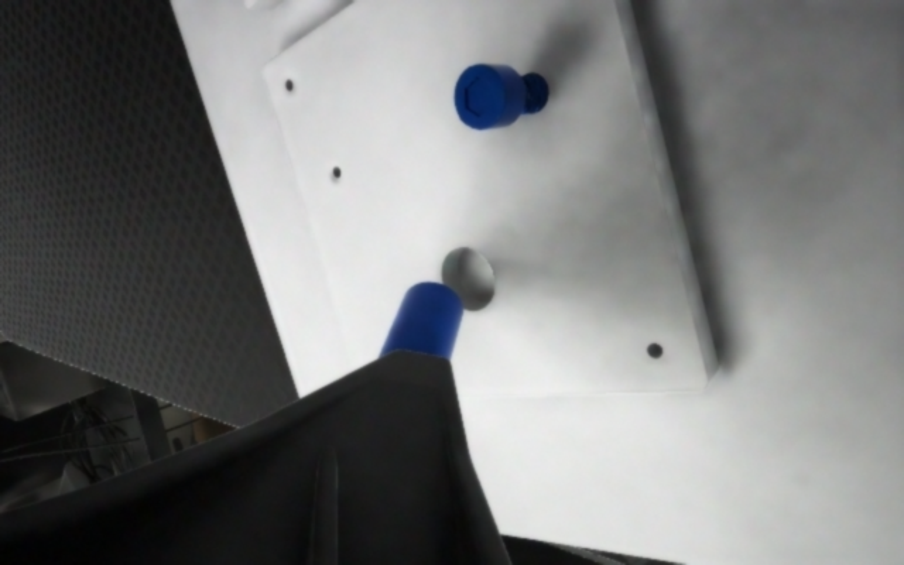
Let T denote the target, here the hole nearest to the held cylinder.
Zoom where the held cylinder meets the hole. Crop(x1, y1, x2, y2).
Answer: crop(350, 210, 520, 380)
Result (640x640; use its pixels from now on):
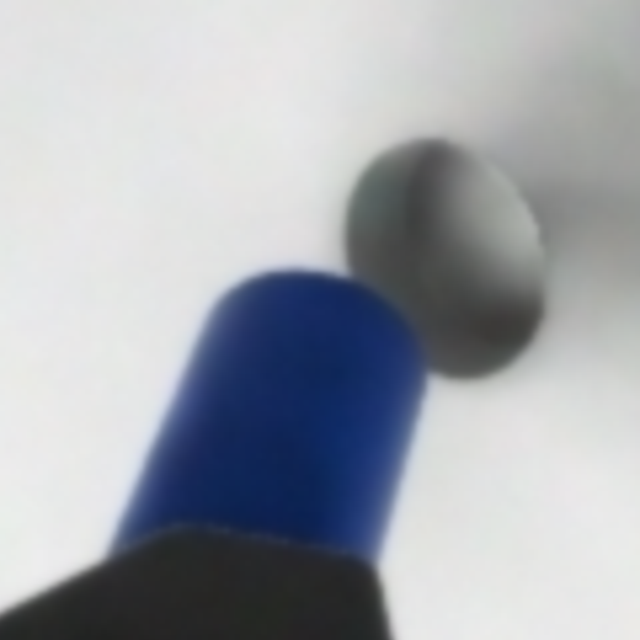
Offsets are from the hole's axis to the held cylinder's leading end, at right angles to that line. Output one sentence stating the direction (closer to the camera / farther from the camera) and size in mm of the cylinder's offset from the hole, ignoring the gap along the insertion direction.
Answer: The cylinder is 6.3 mm farther from the camera.
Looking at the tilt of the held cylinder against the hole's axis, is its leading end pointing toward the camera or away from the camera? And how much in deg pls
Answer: Away, 16 degrees
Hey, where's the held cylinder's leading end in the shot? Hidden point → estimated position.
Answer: (313,362)
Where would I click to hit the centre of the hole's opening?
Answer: (441,260)
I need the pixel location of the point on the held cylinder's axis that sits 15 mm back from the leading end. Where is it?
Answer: (264,502)
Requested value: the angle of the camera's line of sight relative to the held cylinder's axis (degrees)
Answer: 38 degrees
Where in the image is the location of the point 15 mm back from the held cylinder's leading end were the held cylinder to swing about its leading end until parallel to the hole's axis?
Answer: (162,432)
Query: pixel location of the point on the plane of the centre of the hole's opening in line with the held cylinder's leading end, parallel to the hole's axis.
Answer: (395,324)
